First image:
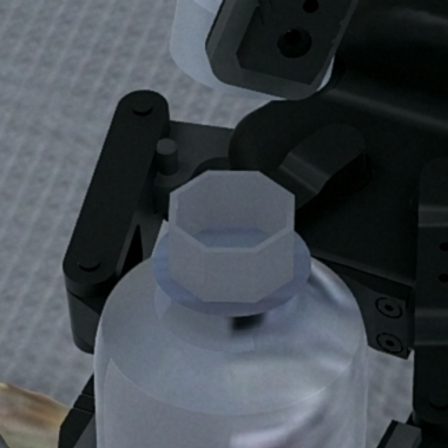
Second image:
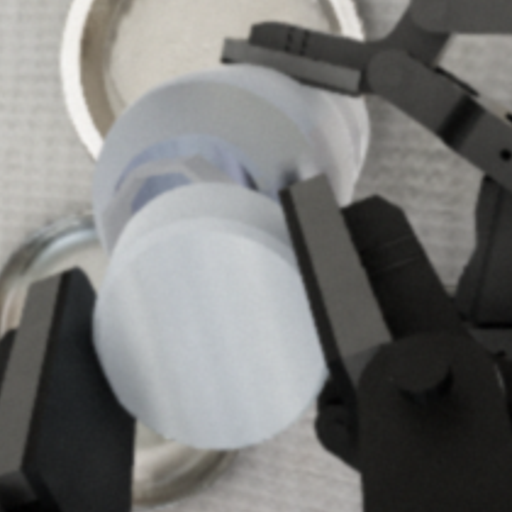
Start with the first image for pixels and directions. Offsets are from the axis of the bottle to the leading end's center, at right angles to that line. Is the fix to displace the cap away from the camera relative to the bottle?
No
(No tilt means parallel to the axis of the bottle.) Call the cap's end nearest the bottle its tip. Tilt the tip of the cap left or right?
Right
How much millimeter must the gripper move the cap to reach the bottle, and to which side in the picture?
3.4 mm to the left
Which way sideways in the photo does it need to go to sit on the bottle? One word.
left
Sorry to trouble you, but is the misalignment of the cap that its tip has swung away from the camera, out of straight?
No
